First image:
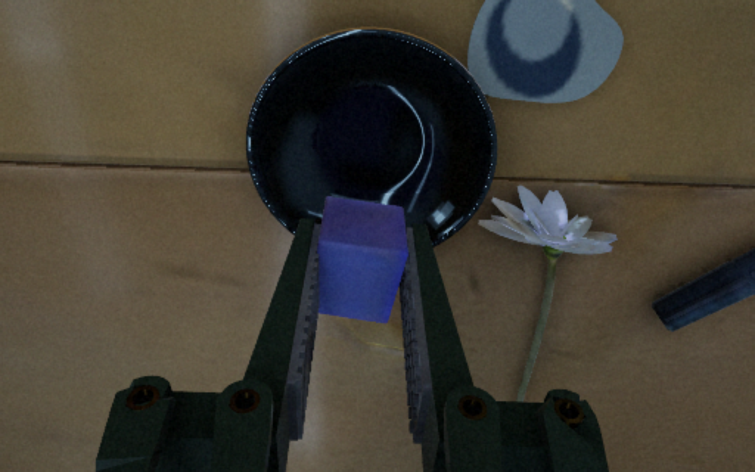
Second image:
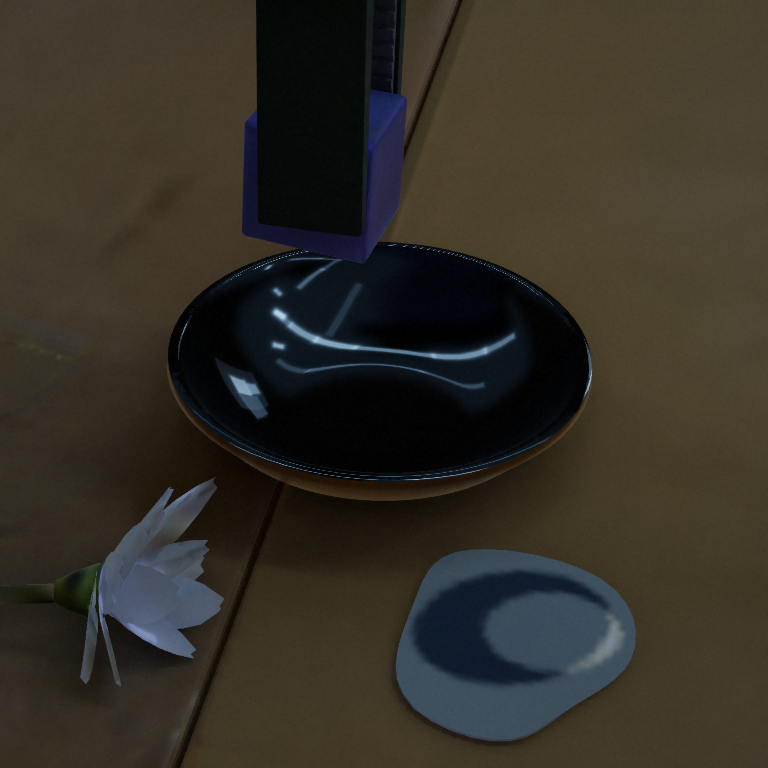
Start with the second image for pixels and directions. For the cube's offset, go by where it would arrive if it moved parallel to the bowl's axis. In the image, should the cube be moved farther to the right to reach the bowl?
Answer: Yes
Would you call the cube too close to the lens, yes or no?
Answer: No
